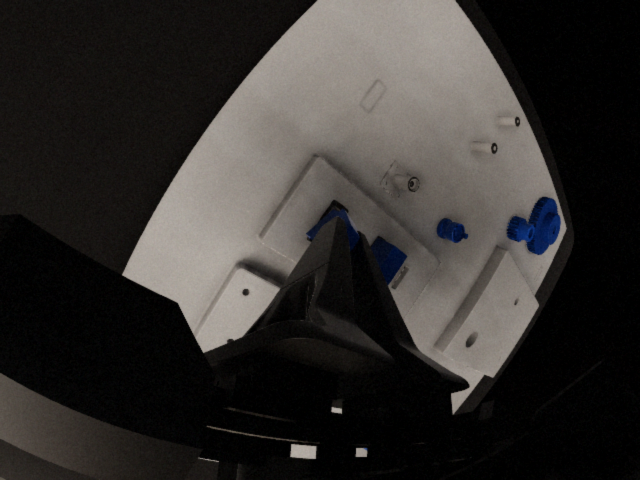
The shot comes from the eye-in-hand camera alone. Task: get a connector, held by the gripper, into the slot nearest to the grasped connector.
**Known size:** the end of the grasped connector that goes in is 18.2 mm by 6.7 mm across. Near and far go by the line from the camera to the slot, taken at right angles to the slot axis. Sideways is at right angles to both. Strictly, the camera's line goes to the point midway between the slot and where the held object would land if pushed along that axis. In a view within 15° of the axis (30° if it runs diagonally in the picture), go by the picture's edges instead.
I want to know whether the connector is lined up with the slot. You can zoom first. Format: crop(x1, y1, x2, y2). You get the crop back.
crop(280, 170, 380, 270)
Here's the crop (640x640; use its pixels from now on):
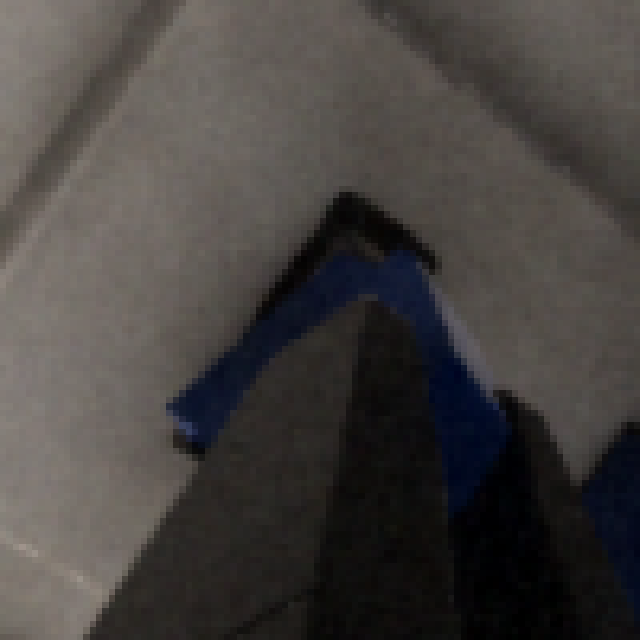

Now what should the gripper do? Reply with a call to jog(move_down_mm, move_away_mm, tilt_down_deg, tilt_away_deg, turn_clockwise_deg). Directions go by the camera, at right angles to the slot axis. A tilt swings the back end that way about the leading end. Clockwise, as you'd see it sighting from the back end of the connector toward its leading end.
jog(-2.0, 3.6, 1, 0, -16)

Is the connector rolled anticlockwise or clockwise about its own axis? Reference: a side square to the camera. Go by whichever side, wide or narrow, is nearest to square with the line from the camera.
clockwise
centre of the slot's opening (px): [310, 348]
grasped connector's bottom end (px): [277, 359]
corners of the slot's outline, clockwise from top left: [345, 222], [411, 272], [275, 473], [206, 427]
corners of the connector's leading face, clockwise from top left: [164, 407], [339, 250], [384, 313], [214, 468]
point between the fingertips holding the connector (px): [383, 379]
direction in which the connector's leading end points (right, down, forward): [-0.40, -0.27, 0.87]
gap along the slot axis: 2.7 mm
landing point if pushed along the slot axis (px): [263, 351]
